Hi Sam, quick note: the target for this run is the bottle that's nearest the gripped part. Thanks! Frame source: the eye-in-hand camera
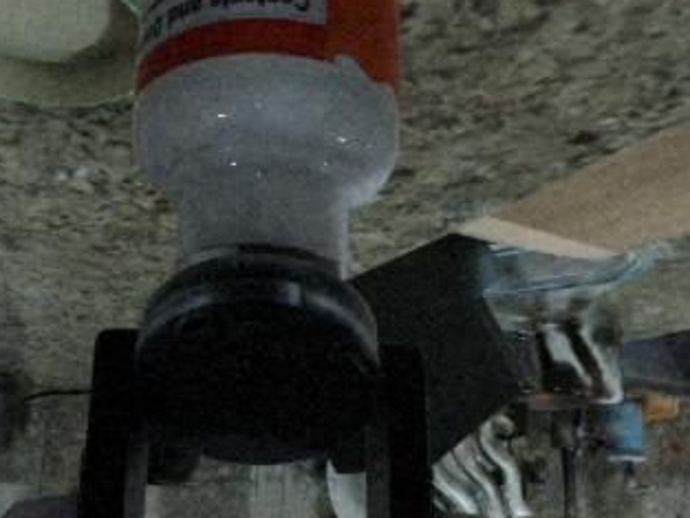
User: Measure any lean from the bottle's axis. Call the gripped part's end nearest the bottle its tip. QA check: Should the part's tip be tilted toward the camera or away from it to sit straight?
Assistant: The tip should be tilted 27° toward the camera.
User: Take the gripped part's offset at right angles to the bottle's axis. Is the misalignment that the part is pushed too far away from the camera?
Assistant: No
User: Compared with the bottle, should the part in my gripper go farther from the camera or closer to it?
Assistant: It should go farther from the camera.
